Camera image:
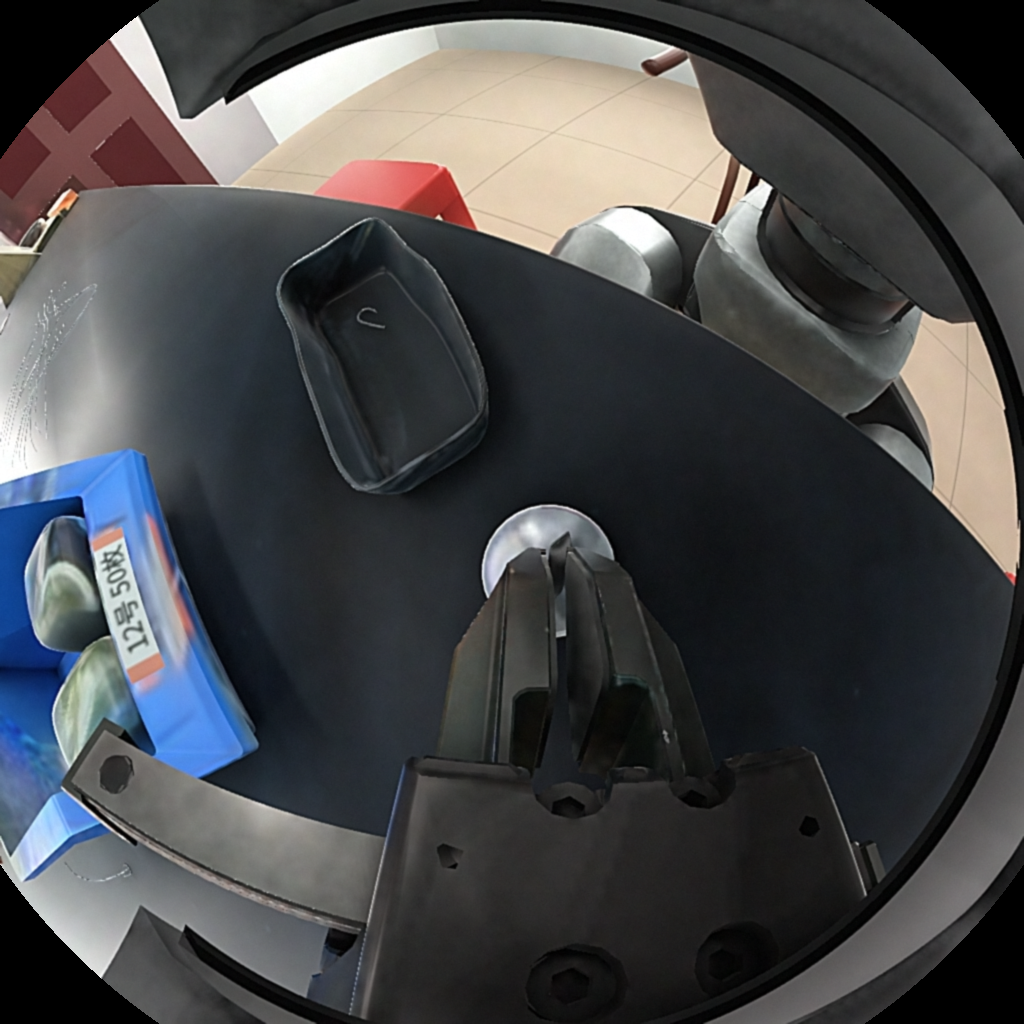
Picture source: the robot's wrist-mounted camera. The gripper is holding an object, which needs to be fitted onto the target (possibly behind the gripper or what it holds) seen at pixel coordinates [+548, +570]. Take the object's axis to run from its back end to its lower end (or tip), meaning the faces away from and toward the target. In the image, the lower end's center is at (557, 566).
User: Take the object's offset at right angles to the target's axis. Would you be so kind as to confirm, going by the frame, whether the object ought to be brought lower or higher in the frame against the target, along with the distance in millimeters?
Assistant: Lower, 1 mm
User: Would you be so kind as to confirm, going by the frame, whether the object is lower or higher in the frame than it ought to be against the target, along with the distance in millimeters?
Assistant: Higher, 1 mm
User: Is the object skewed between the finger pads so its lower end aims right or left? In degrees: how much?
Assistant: Can't tell exactly from this view: somewhere between 16° left and 12° right. A closer look or another angle would help.
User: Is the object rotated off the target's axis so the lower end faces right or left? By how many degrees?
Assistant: Hard to tell from this view: probably between 22° left and 7° right. A closer look or another angle would help.
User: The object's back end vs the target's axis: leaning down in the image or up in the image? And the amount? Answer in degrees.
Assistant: Unclear from this view: somewhere between 5° up and 24° down. I'd look again from closer, or from another side.
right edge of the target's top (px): (614, 568)
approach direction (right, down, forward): [0.12, 0.22, 0.97]
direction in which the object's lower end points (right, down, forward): [0.02, -0.13, 0.99]
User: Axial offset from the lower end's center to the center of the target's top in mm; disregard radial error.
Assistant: Hard to tell when looking along the axis: probably 0 to 11 mm. A side view would help.
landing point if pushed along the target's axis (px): (557, 567)
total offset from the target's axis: 3 mm
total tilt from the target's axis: 21°
